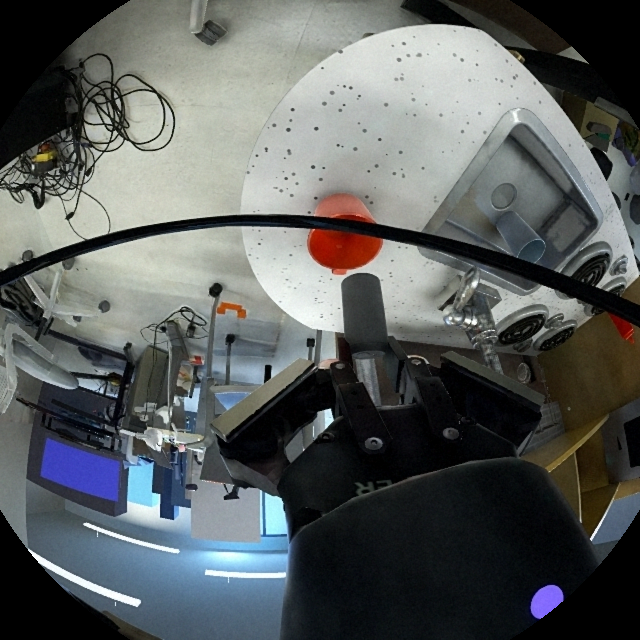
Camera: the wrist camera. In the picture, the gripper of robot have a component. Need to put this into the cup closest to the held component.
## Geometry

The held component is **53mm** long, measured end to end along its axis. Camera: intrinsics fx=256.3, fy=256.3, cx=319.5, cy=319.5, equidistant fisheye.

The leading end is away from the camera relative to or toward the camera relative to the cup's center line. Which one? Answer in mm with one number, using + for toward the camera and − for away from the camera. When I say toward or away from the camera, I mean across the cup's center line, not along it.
-11.6
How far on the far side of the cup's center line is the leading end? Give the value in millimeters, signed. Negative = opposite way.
11.6
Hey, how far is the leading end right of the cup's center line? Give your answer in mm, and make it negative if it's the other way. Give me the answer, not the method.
5.9
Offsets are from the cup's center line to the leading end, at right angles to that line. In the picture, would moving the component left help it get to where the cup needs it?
Yes
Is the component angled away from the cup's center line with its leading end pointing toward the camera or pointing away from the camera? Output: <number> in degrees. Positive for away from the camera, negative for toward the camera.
-10
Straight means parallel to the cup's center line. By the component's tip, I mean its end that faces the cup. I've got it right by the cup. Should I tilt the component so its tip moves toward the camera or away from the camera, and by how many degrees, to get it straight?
Tip away from the camera, 10°
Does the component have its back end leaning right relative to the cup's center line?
No
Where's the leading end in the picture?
[360, 281]
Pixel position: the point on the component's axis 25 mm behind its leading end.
[363, 314]
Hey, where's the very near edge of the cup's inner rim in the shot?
[339, 215]
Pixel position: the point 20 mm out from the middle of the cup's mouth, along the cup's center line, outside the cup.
[348, 262]
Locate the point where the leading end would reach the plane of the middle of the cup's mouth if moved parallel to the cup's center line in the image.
[355, 254]
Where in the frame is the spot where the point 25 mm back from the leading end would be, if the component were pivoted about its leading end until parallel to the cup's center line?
[365, 310]
